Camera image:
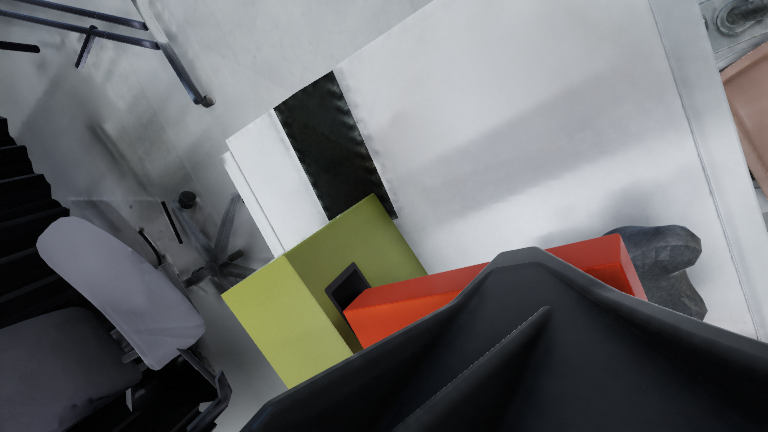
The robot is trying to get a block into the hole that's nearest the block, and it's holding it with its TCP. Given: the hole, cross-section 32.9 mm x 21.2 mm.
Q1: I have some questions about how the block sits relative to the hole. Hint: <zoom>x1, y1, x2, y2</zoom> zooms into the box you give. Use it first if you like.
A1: <zoom>190, 192, 430, 432</zoom>
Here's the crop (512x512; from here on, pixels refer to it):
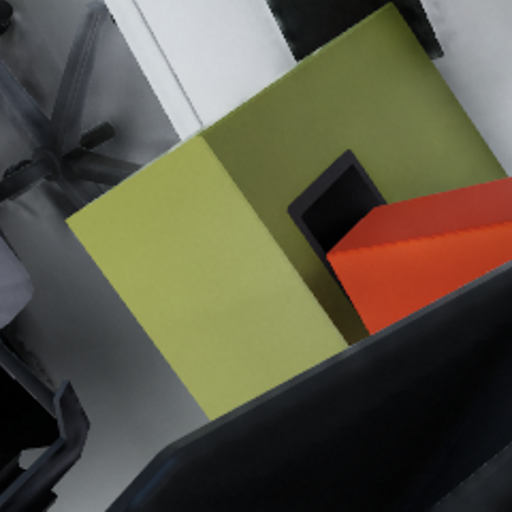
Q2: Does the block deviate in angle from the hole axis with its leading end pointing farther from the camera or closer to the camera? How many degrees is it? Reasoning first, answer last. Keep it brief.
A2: Leading end at (384, 292)
10 mm back along its center line: (424, 287)
If it were straight, that would be at (423, 278)
The difference has a component of 2.4 px closer to the camera
At about 3.57 px/mm, that's 2.4 / 3.57 = 0.7 mm
Its back end leans asin(0.7 / 10) = 4° that way, so its leading end points farther from the camera
Answer: farther, 4 deg
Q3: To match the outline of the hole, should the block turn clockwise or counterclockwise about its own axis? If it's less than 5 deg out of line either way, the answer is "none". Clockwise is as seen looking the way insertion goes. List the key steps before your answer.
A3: Across its leading end, its midline runs from (349, 229) to (418, 353)
Matched to the hole, that would run from (348, 230) to (419, 352)
So it's rolled about 1° clockwise
Answer: none
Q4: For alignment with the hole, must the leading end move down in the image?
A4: no
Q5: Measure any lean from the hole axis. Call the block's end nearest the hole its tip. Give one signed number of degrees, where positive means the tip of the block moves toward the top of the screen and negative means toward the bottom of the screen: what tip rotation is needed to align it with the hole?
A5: -9
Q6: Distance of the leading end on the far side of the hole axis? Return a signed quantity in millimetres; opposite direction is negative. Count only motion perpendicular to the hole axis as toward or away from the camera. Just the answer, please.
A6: -9.9
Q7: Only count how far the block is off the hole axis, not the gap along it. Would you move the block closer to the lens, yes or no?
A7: No
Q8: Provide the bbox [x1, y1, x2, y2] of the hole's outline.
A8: [299, 163, 436, 353]
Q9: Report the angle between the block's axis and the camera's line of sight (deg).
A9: 45 deg
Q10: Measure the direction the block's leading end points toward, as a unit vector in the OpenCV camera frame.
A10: [-0.73, 0.29, 0.62]
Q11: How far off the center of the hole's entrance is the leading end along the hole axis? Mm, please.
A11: 8.5 mm
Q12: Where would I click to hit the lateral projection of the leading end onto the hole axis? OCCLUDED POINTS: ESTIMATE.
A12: (402, 241)
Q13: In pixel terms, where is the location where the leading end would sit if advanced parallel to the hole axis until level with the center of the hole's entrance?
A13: (353, 303)
